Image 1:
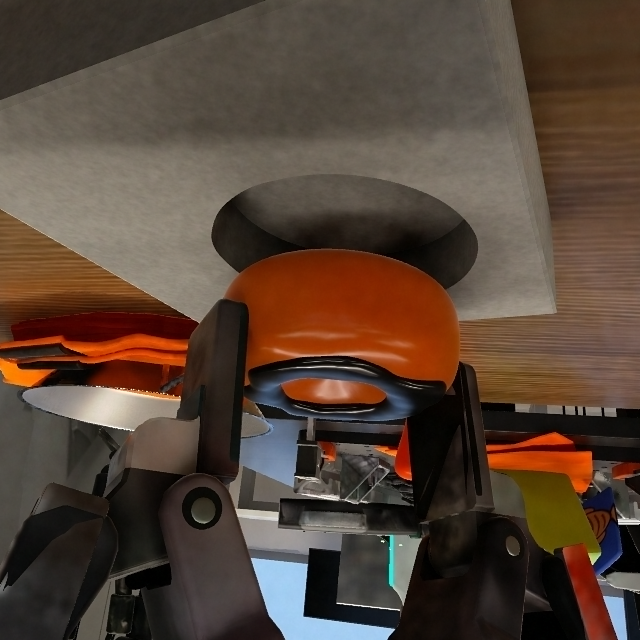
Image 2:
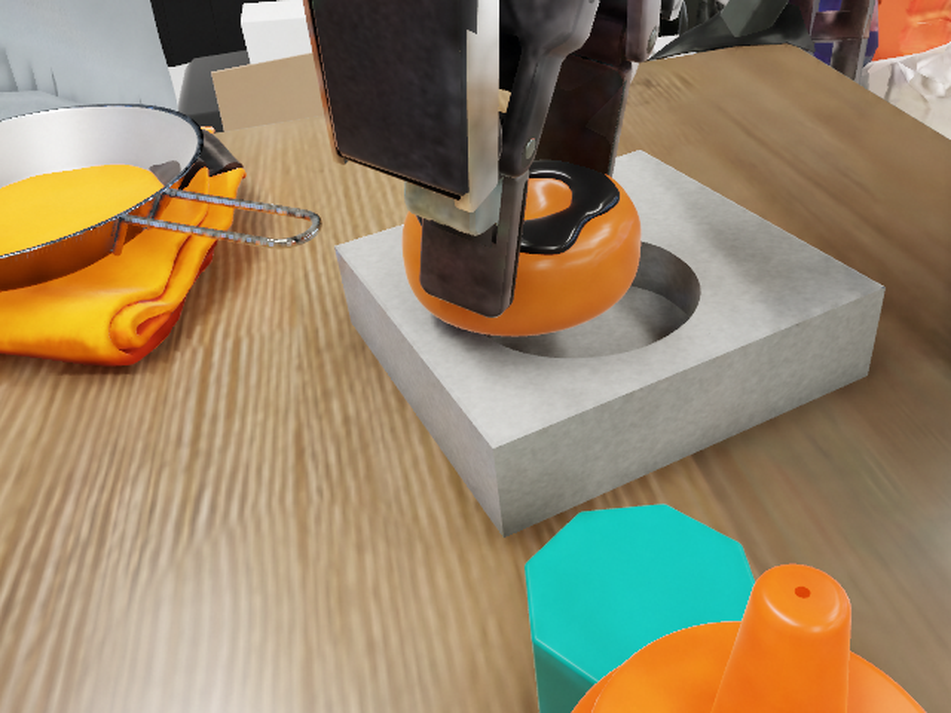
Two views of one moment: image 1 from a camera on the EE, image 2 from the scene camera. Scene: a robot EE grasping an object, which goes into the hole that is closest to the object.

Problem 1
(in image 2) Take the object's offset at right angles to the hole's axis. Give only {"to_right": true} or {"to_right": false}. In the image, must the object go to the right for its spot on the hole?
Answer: {"to_right": true}

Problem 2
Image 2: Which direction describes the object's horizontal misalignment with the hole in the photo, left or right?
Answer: Left

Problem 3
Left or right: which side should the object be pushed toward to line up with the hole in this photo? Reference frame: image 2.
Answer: right

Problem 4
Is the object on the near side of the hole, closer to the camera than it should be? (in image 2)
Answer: Yes

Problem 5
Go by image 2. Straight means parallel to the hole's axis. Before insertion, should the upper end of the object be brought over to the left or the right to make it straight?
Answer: left

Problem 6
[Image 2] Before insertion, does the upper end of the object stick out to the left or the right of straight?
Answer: right

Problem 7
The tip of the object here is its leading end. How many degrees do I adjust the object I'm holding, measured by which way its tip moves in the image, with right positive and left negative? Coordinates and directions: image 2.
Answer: 2°
